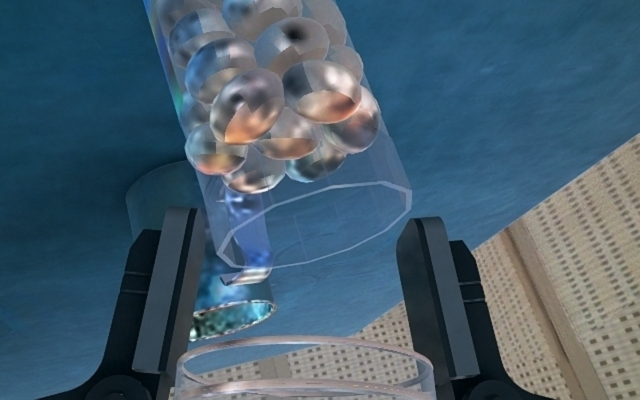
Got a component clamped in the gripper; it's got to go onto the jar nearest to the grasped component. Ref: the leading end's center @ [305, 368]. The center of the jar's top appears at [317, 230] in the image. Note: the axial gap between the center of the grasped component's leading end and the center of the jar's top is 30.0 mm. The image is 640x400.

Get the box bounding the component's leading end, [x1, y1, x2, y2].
[177, 334, 432, 391]
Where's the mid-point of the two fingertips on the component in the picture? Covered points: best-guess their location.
[305, 232]
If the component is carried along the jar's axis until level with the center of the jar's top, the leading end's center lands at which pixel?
[271, 243]
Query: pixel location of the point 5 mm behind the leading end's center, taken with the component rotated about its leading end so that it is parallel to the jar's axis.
[311, 391]
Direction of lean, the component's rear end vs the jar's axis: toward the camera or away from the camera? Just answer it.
toward
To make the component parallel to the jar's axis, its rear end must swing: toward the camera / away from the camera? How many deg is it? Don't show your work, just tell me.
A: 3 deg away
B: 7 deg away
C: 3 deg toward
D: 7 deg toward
B
